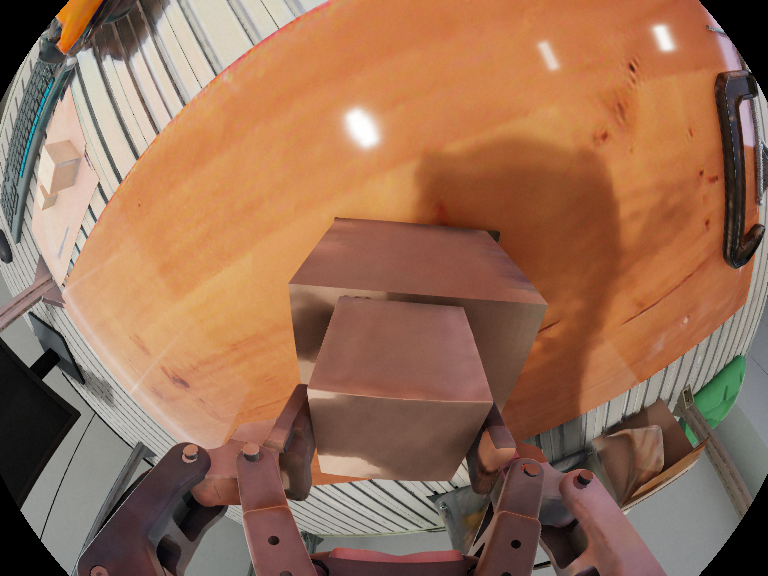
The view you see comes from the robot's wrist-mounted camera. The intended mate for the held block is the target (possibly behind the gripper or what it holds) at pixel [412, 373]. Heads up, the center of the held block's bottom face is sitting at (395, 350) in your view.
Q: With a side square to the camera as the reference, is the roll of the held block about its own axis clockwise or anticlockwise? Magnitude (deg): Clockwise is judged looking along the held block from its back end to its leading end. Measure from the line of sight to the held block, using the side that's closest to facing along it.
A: Clockwise, 5°
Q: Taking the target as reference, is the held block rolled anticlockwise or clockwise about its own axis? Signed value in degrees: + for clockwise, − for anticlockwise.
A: 1
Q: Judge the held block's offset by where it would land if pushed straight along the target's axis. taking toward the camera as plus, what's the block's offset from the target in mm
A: +18.0 mm
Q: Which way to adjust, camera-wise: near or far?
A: Far.
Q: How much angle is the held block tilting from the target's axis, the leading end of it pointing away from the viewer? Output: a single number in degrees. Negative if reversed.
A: 0
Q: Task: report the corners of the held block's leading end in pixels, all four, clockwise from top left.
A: (339, 295), (463, 306), (440, 391), (340, 383)
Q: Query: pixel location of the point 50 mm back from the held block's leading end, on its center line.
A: (393, 430)
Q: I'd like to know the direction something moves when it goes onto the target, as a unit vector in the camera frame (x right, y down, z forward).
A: [0.05, -0.47, 0.88]
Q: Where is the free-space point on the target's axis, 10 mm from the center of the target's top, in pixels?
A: (413, 386)
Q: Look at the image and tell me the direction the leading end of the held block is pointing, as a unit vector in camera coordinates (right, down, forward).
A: [0.05, -0.47, 0.88]
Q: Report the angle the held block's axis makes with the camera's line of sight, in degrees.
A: 40°
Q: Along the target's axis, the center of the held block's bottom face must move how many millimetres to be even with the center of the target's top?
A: 1.0 mm
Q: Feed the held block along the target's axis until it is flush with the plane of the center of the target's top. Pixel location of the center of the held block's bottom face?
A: (395, 348)
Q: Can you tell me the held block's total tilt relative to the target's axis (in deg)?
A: 0°
